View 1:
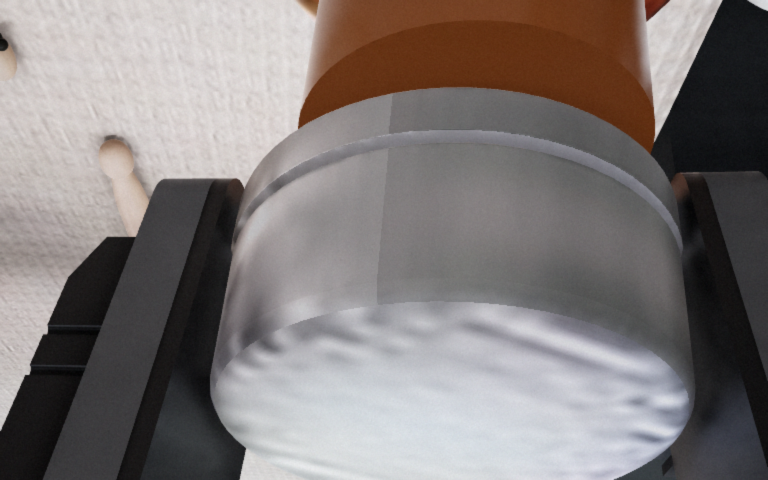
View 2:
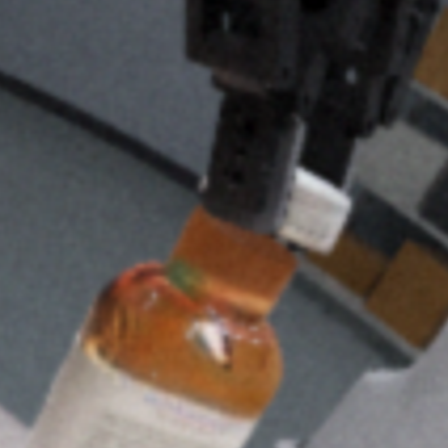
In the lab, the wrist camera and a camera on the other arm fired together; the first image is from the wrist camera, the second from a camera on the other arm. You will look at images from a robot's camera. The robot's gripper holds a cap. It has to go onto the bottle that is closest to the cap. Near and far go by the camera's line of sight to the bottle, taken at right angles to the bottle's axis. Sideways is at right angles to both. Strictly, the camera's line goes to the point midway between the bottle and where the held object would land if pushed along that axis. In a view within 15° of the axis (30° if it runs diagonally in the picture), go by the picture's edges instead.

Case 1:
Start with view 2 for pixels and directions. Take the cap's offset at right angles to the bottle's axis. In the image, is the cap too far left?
No
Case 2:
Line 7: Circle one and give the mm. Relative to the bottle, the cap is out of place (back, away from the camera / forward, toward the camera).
Forward, toward the camera, 2.7 mm
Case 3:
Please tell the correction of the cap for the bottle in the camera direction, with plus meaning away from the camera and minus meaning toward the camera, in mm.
+2.7 mm
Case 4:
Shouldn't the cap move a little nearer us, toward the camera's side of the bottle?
No
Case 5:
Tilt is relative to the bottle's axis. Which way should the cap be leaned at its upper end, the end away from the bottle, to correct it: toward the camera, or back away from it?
Toward the camera
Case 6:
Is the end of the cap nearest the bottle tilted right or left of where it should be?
right
